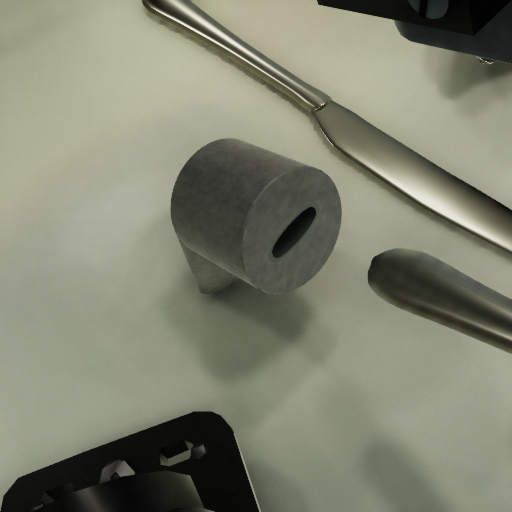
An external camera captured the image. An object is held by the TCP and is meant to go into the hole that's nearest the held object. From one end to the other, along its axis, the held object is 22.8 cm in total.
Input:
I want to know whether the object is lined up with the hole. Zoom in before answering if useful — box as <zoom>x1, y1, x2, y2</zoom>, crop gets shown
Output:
<zoom>200, 130, 510, 440</zoom>
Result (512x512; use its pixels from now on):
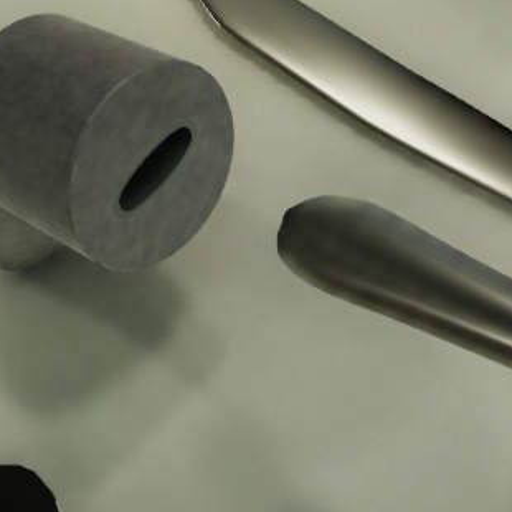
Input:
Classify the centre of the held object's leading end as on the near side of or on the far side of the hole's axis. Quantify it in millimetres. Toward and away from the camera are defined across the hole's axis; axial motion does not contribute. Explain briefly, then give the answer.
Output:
Leading end at [289, 219], hole at [155, 169]
Gap along the axis ≈ 28.0 mm
Pushed straight in, it lands at [175, 166]
Its miss has a component of 16.3 px to the far side
Scale that way ≈ 3.81 px/mm
Offset = 16.3 / 3.81 = 4.3 mm
Answer: Far side, 4.3 mm
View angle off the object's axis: 52 degrees
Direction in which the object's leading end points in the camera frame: [-0.61, -0.33, 0.72]
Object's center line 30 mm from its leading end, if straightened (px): [439, 290]
